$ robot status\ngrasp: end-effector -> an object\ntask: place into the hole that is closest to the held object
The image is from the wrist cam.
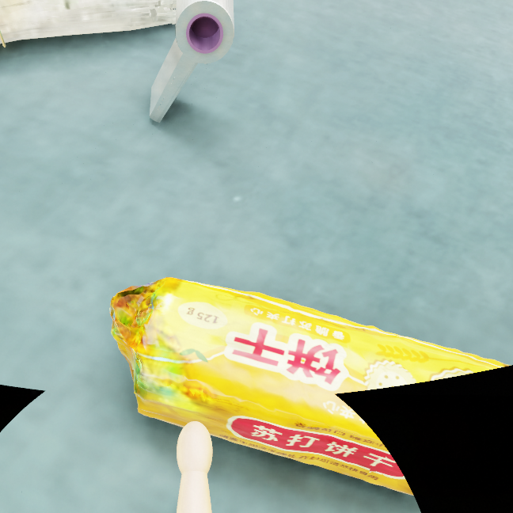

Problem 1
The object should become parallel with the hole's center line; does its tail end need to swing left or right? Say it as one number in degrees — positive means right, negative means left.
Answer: -0.3

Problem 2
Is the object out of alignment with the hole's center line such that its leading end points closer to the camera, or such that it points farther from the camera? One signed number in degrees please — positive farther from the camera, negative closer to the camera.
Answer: +1.5

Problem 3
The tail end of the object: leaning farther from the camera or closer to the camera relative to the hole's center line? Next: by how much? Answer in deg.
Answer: Closer, 1.5°

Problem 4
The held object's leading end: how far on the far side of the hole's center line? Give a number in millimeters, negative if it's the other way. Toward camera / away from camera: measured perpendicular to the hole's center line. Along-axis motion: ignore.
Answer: -1

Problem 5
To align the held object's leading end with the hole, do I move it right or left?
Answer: Right

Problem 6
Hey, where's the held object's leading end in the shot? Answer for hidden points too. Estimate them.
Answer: (194, 422)

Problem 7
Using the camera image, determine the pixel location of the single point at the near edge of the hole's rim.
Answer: (204, 16)

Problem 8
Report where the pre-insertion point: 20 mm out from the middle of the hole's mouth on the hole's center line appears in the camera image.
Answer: (204, 56)

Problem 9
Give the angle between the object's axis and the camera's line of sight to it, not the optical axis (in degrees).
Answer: 71.9°

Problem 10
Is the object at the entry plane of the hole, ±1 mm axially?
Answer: No

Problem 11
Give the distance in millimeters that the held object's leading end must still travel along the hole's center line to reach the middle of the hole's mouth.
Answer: 237 mm

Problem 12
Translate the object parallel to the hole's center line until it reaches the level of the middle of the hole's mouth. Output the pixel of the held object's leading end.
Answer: (200, 32)

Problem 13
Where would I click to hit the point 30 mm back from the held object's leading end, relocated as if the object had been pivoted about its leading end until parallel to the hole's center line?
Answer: (193, 503)
